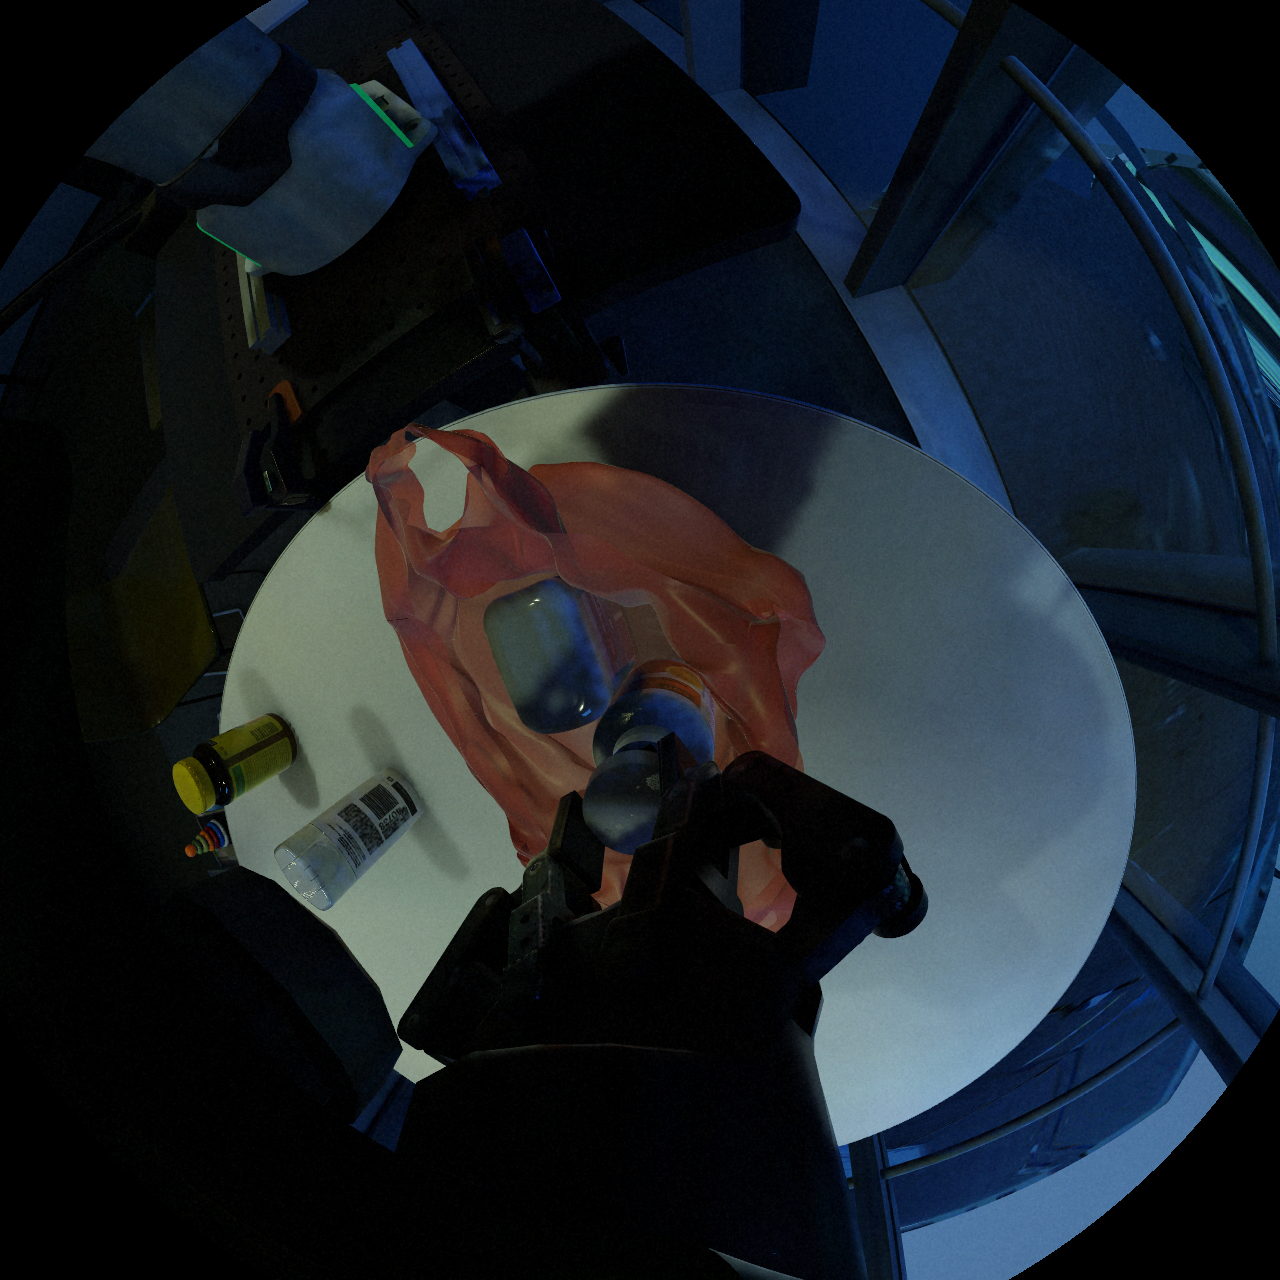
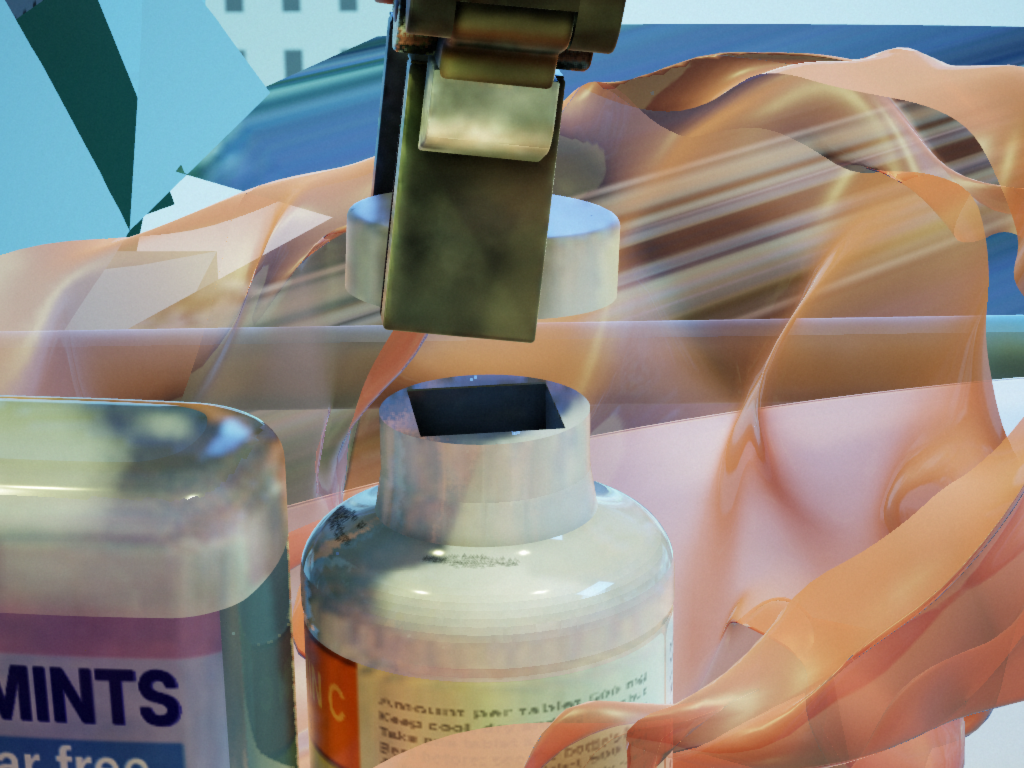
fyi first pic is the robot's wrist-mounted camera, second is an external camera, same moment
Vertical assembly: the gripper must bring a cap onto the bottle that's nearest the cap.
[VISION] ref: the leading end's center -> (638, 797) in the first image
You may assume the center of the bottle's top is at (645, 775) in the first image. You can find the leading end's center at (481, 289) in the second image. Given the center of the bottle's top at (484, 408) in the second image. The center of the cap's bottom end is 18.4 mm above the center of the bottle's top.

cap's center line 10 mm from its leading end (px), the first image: (637, 810)
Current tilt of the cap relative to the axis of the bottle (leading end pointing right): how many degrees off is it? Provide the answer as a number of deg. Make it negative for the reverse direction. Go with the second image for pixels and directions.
-3
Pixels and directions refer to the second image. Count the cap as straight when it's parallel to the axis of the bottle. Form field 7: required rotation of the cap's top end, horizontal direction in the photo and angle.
Left, 3°
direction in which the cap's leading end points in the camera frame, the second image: [-0.04, 0.97, 0.25]
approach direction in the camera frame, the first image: [0.14, -0.20, 0.97]
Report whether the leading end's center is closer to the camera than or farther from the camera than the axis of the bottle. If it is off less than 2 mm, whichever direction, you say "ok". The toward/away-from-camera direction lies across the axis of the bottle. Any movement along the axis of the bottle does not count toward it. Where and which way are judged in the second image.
ok
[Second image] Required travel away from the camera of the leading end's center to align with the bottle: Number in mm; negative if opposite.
0.1
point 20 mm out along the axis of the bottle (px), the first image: (638, 799)
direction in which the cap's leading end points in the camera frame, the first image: [0.05, -0.21, 0.98]
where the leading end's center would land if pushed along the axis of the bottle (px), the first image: (645, 775)
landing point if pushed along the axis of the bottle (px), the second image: (483, 408)
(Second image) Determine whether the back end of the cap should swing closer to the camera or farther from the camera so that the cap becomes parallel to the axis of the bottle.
closer
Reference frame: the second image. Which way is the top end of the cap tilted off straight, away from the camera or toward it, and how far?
Away from the camera, 5 degrees
